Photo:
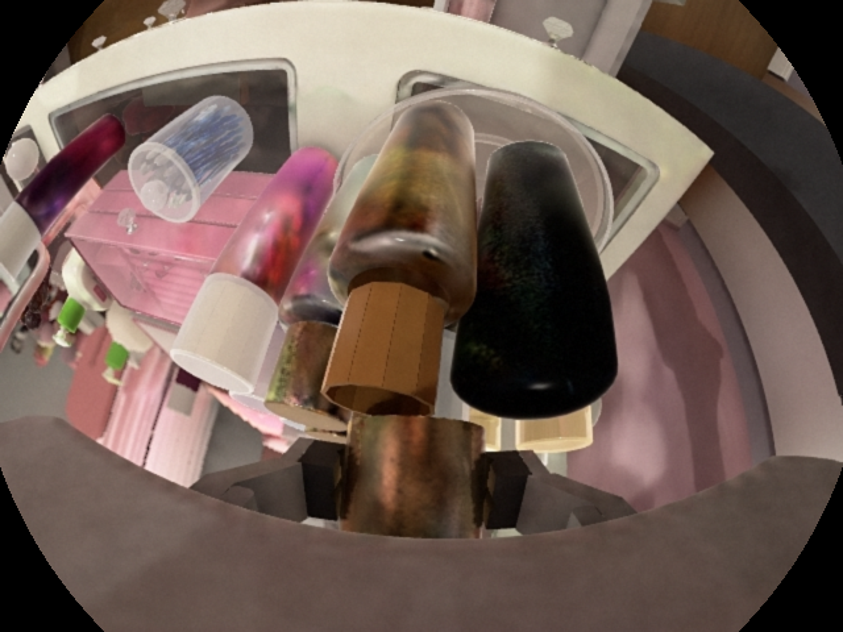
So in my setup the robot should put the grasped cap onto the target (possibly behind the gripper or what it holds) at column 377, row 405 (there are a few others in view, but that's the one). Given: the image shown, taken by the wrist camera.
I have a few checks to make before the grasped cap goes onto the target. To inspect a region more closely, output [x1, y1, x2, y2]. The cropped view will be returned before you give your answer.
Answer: [210, 300, 530, 620]
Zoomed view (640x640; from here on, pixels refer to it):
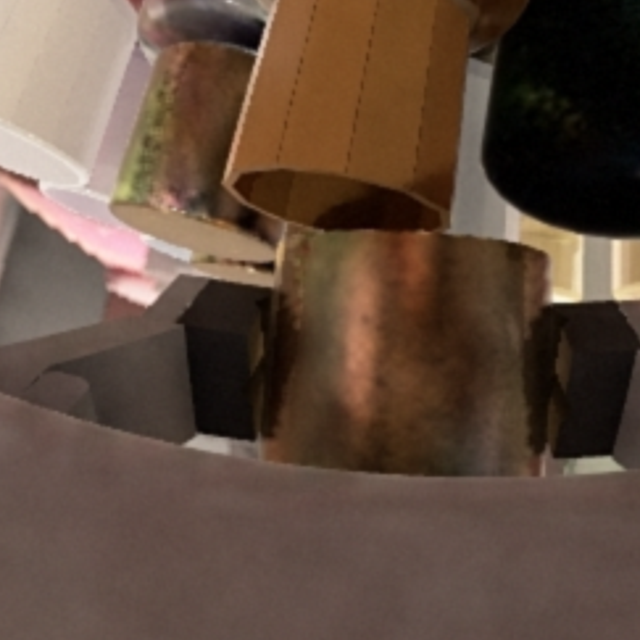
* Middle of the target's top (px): x=336, y=209
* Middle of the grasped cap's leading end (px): x=415, y=259
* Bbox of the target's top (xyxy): [224, 166, 451, 241]
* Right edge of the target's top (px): x=453, y=226
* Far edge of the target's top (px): x=339, y=236
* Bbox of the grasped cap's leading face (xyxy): [278, 228, 552, 278]
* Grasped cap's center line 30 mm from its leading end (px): x=403, y=460
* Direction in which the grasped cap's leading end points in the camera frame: [0.05, -0.86, 0.52]
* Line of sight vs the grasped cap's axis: 80.1°
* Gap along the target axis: 5.2 mm
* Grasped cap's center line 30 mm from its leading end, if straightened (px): x=390, y=460
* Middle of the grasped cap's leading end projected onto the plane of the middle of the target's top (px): x=419, y=225

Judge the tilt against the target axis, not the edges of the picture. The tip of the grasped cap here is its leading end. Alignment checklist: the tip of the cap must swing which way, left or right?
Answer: right

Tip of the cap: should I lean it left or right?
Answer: Right.

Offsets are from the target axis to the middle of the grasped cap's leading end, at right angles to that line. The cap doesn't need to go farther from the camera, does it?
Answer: No, it doesn't.

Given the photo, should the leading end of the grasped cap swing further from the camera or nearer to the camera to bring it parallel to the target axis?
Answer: Further
